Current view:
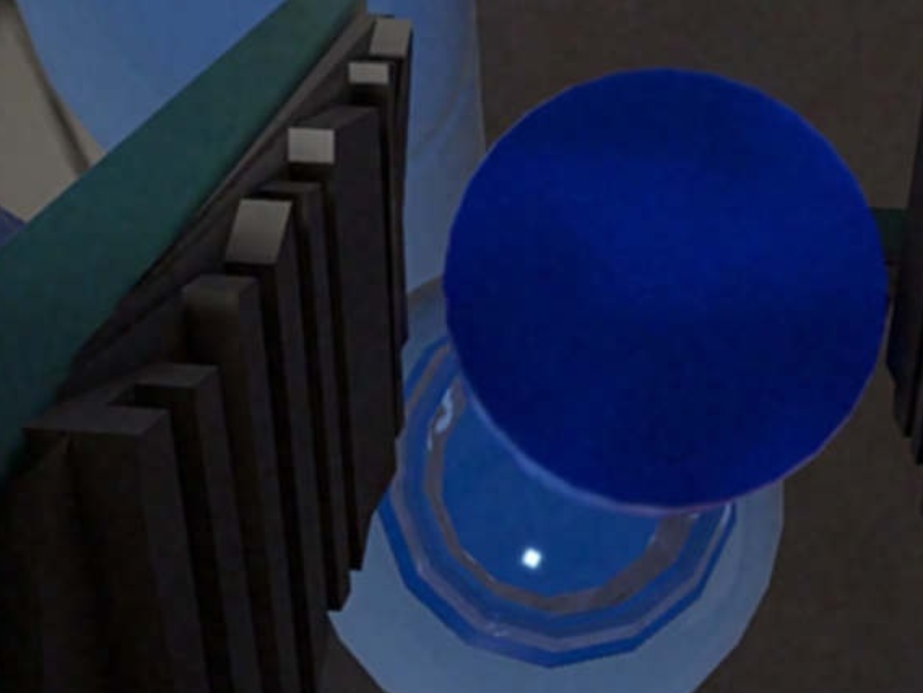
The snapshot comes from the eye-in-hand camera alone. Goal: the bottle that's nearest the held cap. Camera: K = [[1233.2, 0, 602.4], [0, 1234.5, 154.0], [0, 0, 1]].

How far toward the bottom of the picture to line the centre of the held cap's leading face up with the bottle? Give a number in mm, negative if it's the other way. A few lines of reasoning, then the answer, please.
Bottom at (650, 308), bottle at (568, 461)
Gap along the axis ≈ 5.5 mm
Pushed straight on, it lands at (643, 320)
Its miss has a component of 141.8 px toward the top of the picture
Scale that way ≈ 13.46 px/mm
Offset = 141.8 / 13.46 = 10.5 mm
Final answer: 10.5
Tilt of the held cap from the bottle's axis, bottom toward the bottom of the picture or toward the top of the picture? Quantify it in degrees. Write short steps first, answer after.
Bottom at (650, 308)
10 mm back along its center line: (664, 282)
If it were straight, that would be at (667, 282)
The difference has a component of 0.3 px toward the bottom of the picture
At about 15.28 px/mm, that's 0.3 / 15.28 = 0.0 mm
Its tail end leans asin(0.0 / 10) = 0° that way
Final answer: 0 degrees
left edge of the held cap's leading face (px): (448, 306)
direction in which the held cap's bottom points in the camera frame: [-0.05, 0.29, 0.96]
